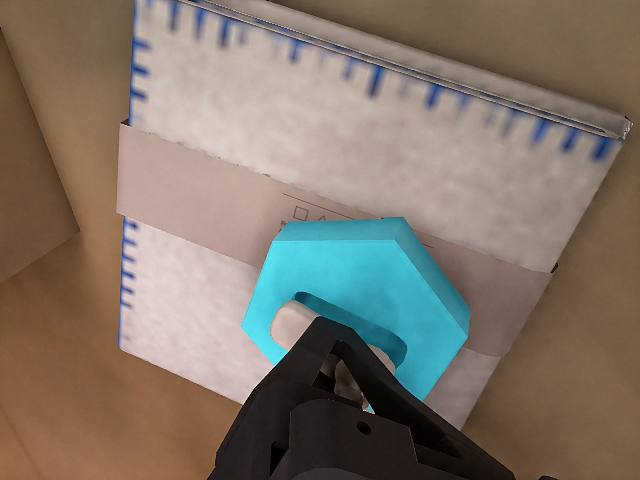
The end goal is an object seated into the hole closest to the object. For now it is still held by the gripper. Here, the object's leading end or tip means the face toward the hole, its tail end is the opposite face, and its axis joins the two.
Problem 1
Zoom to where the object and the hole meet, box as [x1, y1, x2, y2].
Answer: [240, 270, 440, 470]
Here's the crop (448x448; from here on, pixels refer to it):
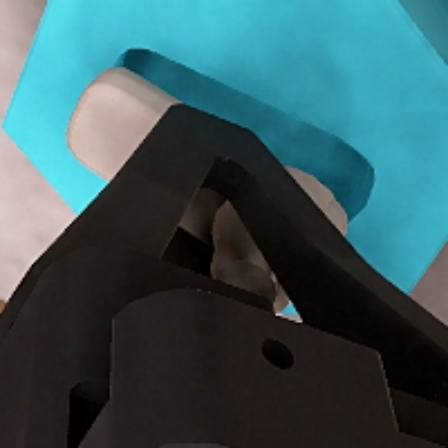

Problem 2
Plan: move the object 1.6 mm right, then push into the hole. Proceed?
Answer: Not yet. Swing the object's tail end 8° right and 3° to the far side, pivoting on its leading end. Then make that move, and slide it straight in.
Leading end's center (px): (214, 166)
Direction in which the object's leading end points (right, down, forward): [0.39, -0.35, 0.85]
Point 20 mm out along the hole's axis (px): (204, 218)
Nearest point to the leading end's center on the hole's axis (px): (223, 172)
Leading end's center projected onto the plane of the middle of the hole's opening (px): (228, 134)
